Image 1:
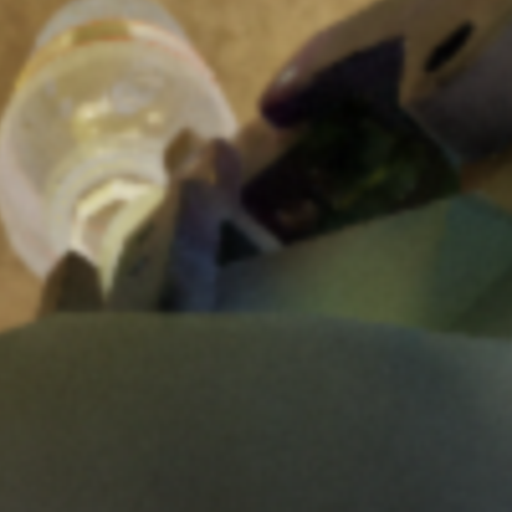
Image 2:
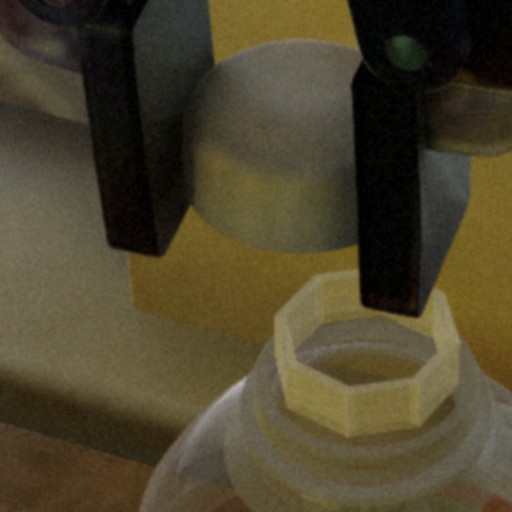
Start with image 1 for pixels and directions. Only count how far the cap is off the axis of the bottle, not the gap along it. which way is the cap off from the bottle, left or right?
right

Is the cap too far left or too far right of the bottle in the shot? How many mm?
Right, 9 mm

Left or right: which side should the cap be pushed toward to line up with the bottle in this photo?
left

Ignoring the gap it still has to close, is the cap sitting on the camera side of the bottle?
Yes
